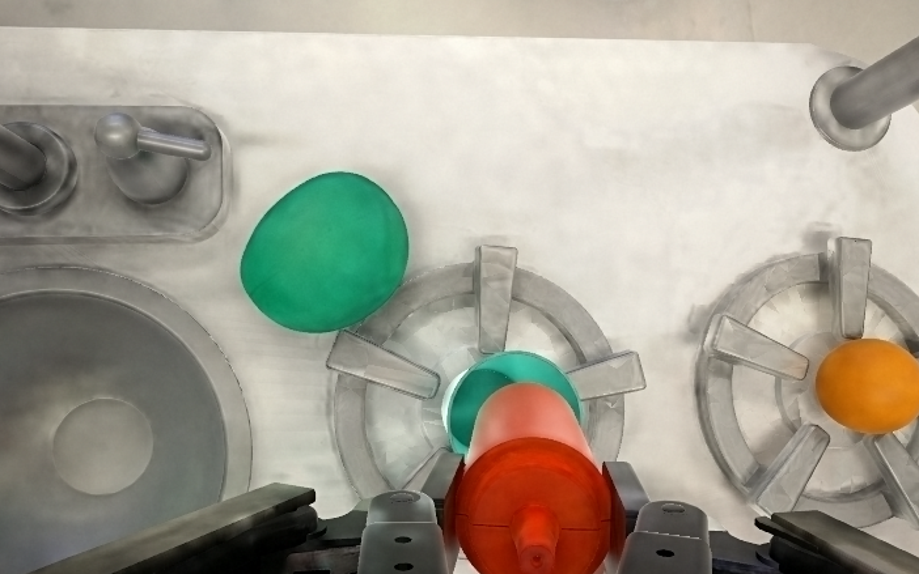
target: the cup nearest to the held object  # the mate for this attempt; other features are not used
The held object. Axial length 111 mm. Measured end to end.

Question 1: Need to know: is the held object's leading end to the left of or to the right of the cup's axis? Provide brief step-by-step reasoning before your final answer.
Leading end at (526, 433), cup at (516, 420)
Gap along the axis ≈ 10.3 mm
Pushed straight in, it lands at (519, 430)
Its miss has a component of 3.3 px to the right
Scale that way ≈ 2.82 px/mm
Offset = 3.3 / 2.82 = 1.2 mm
Answer: right

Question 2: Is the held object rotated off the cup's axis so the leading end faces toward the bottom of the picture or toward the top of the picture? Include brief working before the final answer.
Leading end at (526, 433)
50 mm back along its center line: (529, 474)
If it were straight, that would be at (567, 449)
The difference has a component of 24.3 px toward the bottom of the picture
At about 3.83 px/mm, that's 24.3 / 3.83 = 6.3 mm
Its back end leans asin(6.3 / 50) = 7° that way, so its leading end points toward the top of the picture
Answer: up

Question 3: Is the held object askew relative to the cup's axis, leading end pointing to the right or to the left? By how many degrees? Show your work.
Leading end at (526, 433)
50 mm back along its center line: (529, 474)
If it were straight, that would be at (567, 449)
The difference has a component of 36.6 px to the left
At about 3.67 px/mm, that's 36.6 / 3.67 = 10.0 mm
Its back end leans asin(10.0 / 50) = 12° that way, so its leading end points to the right
Answer: right, 12 deg
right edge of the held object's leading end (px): (578, 435)
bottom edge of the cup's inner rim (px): (516, 488)
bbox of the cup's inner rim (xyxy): [450, 354, 579, 487]
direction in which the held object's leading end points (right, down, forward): [0.07, -0.02, 1.00]
